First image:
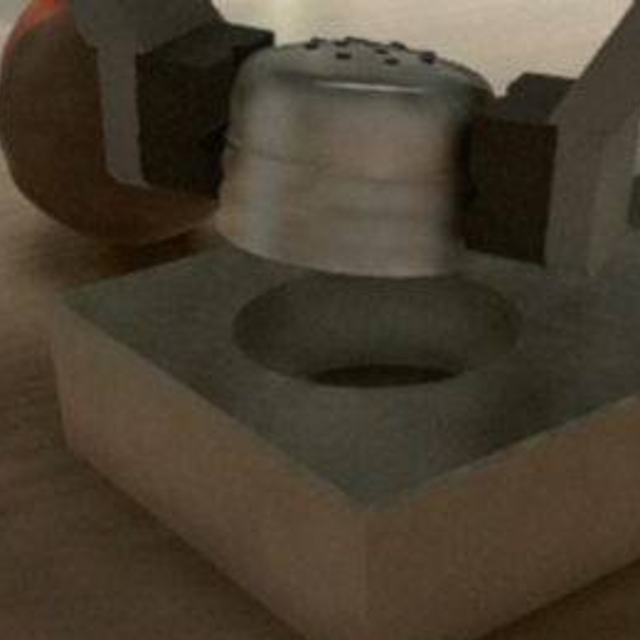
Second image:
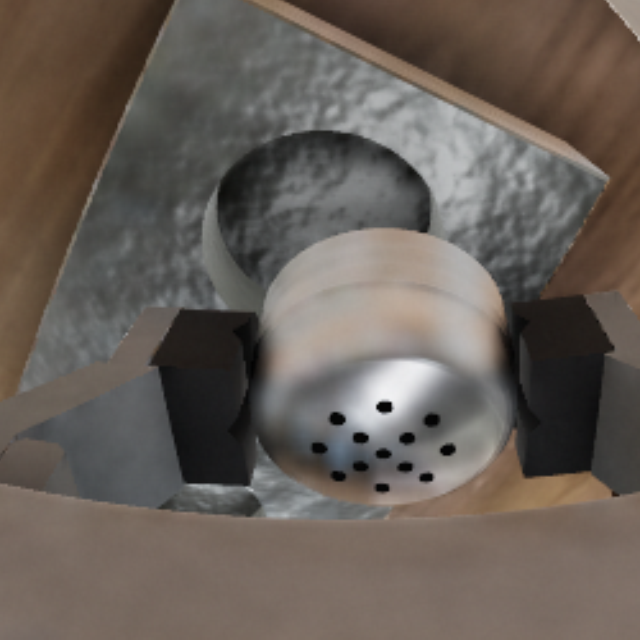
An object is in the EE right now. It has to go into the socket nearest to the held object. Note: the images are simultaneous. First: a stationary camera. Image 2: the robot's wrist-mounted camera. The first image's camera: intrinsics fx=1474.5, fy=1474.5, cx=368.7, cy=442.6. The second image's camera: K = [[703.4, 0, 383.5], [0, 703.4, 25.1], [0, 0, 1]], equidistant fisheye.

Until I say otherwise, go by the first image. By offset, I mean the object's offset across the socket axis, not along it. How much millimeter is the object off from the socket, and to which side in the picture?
3 mm to the left
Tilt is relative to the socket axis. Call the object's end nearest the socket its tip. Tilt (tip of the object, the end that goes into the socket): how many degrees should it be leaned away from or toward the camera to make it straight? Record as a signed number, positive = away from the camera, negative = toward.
6°
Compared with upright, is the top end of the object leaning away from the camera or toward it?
away
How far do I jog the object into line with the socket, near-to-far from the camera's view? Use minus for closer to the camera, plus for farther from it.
-12 mm
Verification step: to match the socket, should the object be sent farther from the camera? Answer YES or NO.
NO
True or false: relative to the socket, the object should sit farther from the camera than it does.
False
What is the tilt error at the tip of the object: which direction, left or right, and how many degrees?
Left, 7°
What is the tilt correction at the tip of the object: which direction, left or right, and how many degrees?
Right, 7°
